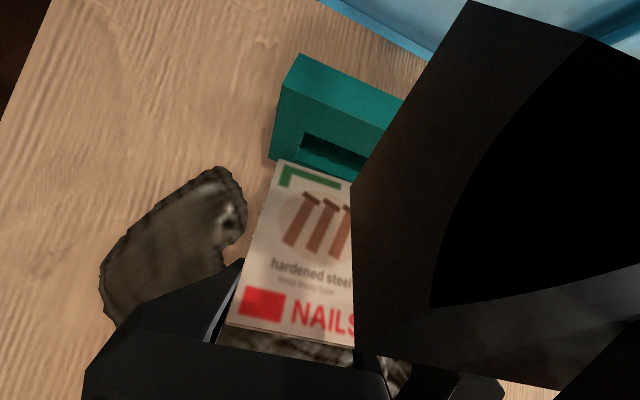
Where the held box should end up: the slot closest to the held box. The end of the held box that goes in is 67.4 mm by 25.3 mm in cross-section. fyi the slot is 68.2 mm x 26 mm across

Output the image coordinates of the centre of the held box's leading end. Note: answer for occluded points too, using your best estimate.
(323, 184)
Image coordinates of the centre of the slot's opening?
(349, 166)
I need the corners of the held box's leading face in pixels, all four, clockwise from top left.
(278, 157), (376, 190), (359, 207), (271, 178)
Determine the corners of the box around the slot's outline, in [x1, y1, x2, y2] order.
[294, 131, 408, 195]
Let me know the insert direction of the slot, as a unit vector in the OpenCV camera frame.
[0.24, -0.81, 0.53]
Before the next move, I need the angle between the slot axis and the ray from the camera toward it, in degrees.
49.1
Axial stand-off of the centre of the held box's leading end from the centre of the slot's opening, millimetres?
6.9 mm
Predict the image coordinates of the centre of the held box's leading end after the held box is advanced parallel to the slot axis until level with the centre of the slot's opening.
(325, 176)
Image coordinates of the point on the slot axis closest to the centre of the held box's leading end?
(347, 174)
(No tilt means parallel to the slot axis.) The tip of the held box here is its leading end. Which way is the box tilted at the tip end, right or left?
Left
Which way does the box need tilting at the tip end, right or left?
Right
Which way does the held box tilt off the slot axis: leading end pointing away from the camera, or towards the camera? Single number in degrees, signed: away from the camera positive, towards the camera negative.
-0.6
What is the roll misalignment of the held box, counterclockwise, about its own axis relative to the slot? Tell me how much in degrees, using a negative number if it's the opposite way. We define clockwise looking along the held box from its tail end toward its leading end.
-1.5
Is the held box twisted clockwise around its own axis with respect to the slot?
Yes
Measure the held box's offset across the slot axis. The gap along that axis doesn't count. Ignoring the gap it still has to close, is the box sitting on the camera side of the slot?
No
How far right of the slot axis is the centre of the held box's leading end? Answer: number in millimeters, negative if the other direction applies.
-13.4
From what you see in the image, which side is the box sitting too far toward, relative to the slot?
The left
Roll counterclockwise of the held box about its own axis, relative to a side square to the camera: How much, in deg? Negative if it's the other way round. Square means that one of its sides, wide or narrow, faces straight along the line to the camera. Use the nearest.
-13.5
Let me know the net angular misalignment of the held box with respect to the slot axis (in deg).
5.1
